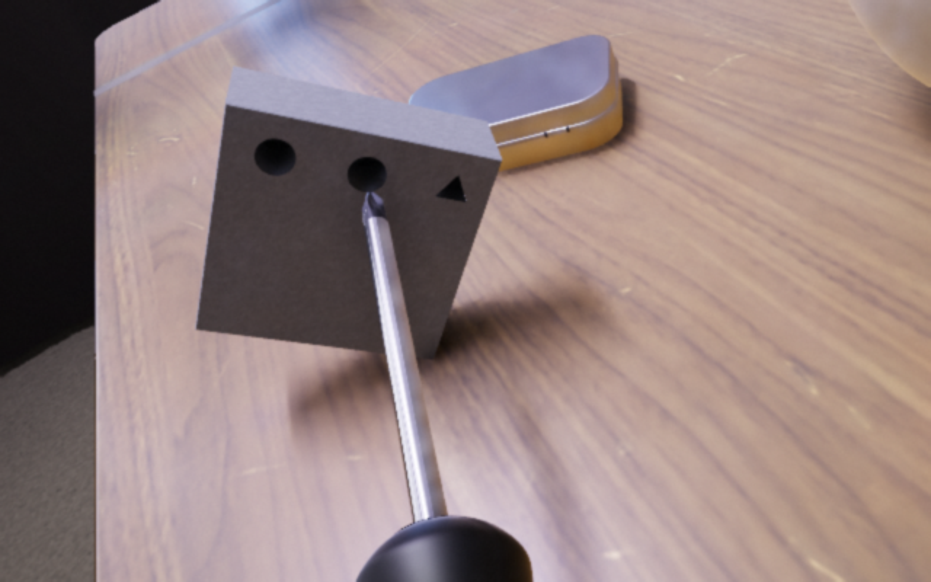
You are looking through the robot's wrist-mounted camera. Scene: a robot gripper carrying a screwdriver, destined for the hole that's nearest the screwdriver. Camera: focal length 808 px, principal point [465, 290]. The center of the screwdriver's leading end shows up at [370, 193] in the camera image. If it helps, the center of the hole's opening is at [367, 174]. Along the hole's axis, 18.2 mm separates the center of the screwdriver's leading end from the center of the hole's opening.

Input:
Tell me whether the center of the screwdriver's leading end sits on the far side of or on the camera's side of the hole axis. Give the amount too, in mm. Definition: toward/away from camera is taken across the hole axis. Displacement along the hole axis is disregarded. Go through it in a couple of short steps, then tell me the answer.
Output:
Leading end at [370, 193], hole at [367, 174]
Gap along the axis ≈ 18.2 mm
Pushed straight in, it lands at [366, 161]
Its miss has a component of 13.5 px towards the camera
Scale that way ≈ 3.26 px/mm
Offset = 13.5 / 3.26 = 4.1 mm
Final answer: 4.1 mm to the camera's side

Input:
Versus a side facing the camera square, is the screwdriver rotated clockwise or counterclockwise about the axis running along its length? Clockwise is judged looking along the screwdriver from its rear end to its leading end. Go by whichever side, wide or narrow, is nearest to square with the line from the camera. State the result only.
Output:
clockwise

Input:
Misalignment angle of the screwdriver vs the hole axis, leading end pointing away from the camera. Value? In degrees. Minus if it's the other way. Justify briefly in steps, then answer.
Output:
If it were straight, the screwdriver would be seen about 29° from end-on
It's seen about 35° from end-on
Its rear end leans 35 - 29 = 6° away from the camera, so its leading end points towards the camera
Final answer: -6

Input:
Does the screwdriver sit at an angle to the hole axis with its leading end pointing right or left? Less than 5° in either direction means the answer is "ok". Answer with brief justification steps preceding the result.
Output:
Leading end at [370, 193]
50 mm back along its center line: [394, 329]
If it were straight, that would be at [383, 312]
The difference has a component of 9.7 px right
At about 4.81 px/mm, that's 9.7 / 4.81 = 2.0 mm
Its rear end leans asin(2.0 / 50) = 2° that way, so its leading end points left
Final answer: ok

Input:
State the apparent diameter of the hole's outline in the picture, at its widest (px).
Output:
40

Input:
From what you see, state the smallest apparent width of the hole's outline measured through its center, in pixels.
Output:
35
